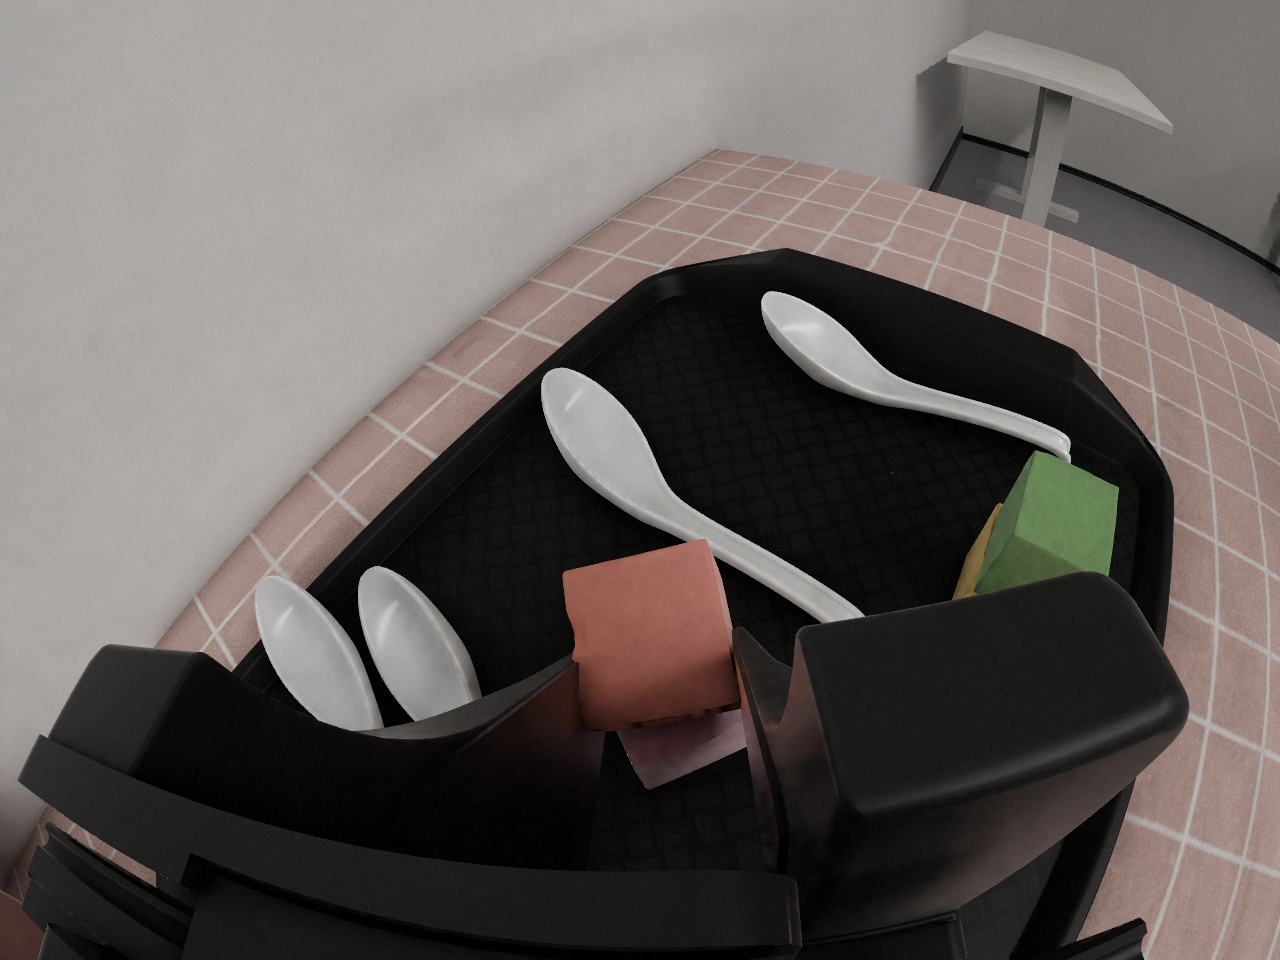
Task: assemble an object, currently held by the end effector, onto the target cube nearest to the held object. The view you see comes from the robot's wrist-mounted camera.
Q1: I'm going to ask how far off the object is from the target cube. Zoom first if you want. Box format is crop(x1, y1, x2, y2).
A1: crop(520, 450, 900, 830)
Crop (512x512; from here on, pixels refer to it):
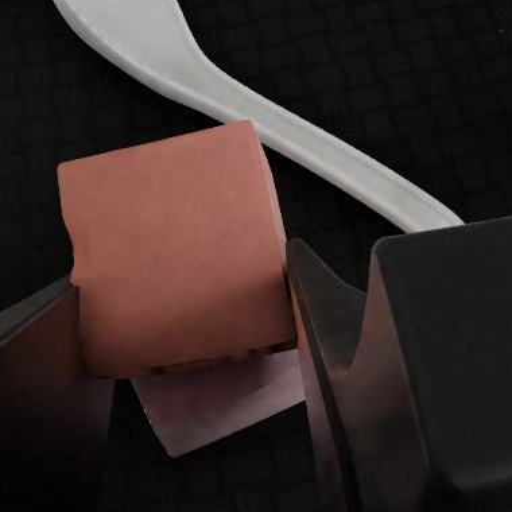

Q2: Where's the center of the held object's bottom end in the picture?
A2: (205, 273)

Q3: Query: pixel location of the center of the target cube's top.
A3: (199, 326)

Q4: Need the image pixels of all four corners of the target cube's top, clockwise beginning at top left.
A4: (89, 288), (242, 222), (318, 362), (152, 437)

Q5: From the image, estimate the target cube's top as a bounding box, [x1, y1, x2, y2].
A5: [89, 222, 318, 437]

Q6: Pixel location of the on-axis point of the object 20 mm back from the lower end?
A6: (183, 259)

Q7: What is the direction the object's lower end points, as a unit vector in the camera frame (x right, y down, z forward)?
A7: [0.24, 0.41, 0.88]

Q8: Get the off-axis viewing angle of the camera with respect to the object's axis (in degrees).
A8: 13

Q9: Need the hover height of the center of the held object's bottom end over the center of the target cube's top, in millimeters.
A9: 6.7

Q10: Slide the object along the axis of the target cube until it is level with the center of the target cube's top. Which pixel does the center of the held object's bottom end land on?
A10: (207, 284)

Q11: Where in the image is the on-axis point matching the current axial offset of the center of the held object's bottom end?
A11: (196, 316)

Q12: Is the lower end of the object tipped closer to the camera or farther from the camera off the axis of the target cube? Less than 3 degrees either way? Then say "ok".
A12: Farther

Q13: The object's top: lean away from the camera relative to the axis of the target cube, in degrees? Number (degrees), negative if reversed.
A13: -12

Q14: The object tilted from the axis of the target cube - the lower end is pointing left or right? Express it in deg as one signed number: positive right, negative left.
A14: 9

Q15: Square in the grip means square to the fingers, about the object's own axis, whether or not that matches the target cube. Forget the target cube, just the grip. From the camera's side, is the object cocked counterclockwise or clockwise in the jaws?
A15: counterclockwise

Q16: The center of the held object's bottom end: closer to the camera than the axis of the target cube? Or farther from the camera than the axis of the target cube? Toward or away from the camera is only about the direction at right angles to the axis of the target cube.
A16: Farther

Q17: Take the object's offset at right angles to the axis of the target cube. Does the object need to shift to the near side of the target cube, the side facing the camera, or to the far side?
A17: near

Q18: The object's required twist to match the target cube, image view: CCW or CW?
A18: CCW
